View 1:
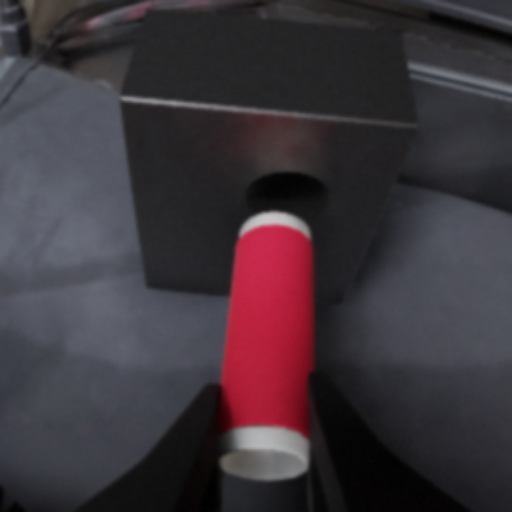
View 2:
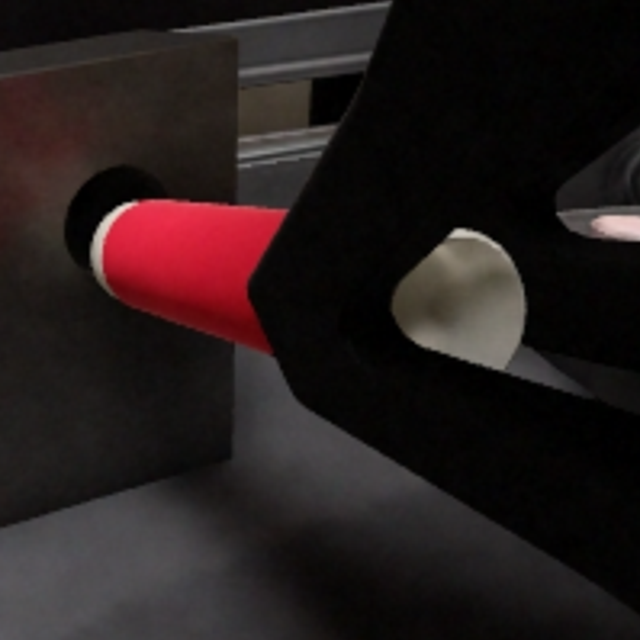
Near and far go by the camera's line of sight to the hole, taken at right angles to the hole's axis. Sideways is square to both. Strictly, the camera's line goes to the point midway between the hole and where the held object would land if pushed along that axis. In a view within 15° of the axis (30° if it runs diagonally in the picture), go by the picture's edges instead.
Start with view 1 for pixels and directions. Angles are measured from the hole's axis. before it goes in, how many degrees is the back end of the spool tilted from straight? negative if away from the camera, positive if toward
+11.3°
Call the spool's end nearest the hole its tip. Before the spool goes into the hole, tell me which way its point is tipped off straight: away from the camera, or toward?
Away
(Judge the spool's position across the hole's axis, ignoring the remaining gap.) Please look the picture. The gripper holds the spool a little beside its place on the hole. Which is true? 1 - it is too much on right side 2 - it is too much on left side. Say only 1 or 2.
2
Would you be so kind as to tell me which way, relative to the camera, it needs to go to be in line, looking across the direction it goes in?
Toward the camera
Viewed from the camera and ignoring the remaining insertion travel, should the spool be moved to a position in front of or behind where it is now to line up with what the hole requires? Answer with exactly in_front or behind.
in_front
